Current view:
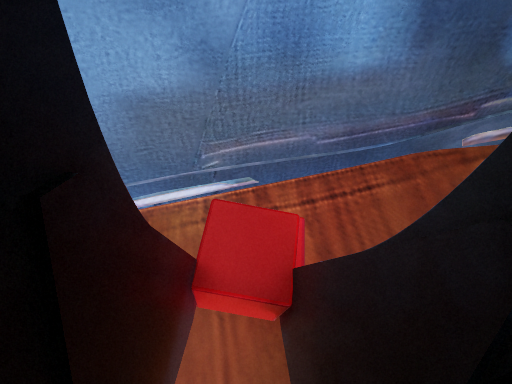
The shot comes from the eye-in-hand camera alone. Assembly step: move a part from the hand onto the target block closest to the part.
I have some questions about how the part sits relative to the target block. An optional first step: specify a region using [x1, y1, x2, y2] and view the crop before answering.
[90, 104, 370, 384]
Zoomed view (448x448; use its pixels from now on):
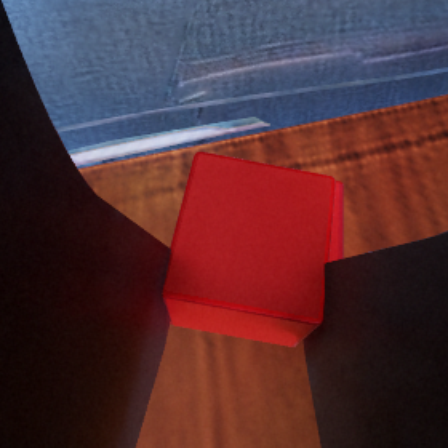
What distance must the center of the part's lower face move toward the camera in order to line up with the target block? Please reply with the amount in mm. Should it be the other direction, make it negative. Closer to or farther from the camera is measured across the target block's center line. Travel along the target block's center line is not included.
-16.3
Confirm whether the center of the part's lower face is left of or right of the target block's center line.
Left
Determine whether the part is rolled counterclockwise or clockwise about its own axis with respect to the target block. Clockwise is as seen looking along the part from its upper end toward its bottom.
Clockwise
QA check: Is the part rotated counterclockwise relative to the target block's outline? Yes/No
No
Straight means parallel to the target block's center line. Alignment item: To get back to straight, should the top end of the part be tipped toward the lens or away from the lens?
The top end should be tipped 5° away from the lens.
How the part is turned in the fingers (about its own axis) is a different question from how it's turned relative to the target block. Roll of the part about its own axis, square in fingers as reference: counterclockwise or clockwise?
Clockwise
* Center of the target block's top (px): x=291, y=223
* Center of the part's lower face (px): x=243, y=271
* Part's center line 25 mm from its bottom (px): x=252, y=237
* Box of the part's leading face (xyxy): [166, 203, 310, 348]
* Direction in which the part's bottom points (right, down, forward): [-0.11, 0.49, 0.86]
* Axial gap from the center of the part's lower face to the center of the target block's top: 14.1 mm
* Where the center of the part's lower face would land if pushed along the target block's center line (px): x=248, y=289
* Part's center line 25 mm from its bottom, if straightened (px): x=230, y=230
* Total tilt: 10°
